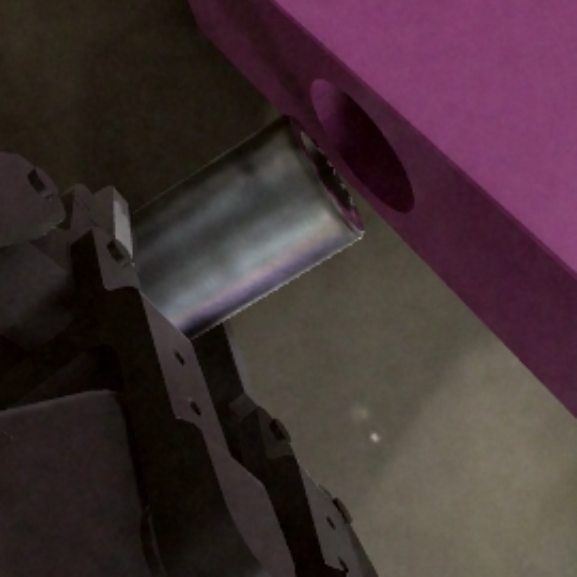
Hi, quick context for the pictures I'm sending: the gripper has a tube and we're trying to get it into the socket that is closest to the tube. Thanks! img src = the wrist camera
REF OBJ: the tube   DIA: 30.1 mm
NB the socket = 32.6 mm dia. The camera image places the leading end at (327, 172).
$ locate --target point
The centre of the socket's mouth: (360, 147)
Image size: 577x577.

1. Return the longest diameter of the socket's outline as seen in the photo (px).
162

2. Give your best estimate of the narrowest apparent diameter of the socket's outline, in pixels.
47

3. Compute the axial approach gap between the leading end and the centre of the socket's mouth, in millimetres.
7.6

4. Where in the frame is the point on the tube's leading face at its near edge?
(318, 176)

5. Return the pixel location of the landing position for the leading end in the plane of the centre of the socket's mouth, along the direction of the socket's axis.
(356, 151)

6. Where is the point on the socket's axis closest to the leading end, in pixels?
(330, 168)

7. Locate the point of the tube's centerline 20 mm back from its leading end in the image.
(247, 222)

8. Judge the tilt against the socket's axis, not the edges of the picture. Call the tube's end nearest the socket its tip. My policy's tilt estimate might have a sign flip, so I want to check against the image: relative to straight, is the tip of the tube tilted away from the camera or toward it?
The tip is tilted toward the camera.

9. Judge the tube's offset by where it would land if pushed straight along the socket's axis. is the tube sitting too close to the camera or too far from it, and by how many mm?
too far from the camera, 4.4 mm

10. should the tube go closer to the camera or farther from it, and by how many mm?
closer to the camera, 4.4 mm

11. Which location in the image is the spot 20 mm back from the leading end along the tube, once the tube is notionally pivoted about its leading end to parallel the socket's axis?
(249, 229)

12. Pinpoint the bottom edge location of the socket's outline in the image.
(408, 212)

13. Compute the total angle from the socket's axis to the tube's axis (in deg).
21
